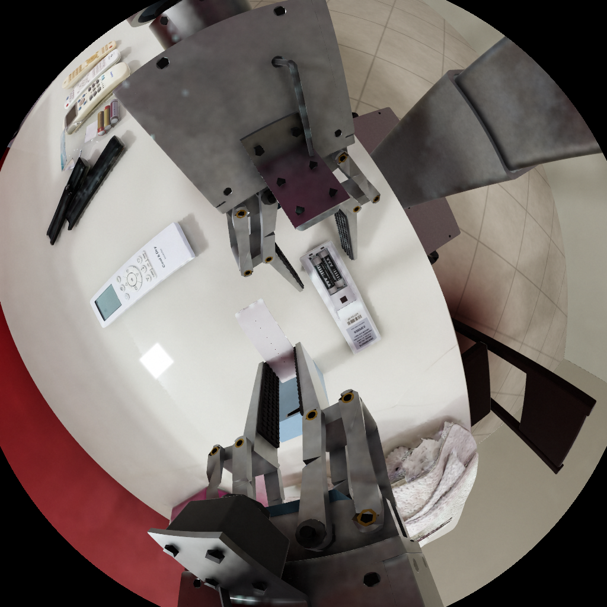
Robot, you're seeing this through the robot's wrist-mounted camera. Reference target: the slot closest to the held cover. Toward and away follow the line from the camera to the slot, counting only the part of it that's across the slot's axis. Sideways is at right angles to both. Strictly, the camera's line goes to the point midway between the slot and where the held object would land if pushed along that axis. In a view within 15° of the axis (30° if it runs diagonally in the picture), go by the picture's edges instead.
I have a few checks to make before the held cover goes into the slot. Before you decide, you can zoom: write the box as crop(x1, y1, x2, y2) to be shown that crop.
crop(190, 260, 370, 440)
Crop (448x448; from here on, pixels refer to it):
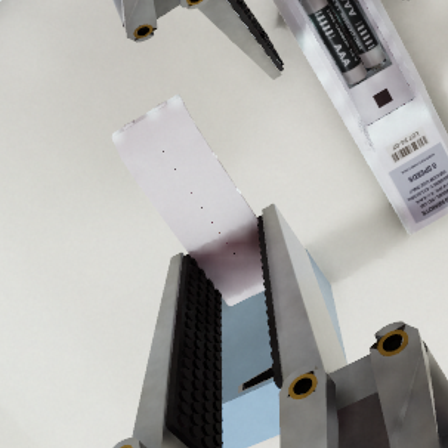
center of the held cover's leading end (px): (262, 289)
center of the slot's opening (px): (273, 371)
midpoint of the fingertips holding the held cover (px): (238, 259)
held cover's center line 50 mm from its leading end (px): (178, 169)
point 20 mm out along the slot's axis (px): (245, 336)
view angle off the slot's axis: 56°
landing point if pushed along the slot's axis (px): (319, 364)
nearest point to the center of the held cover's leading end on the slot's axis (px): (215, 300)

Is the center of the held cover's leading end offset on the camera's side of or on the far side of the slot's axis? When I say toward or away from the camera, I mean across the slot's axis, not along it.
camera's side

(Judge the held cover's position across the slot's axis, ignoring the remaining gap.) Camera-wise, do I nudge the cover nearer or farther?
farther
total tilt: 1°
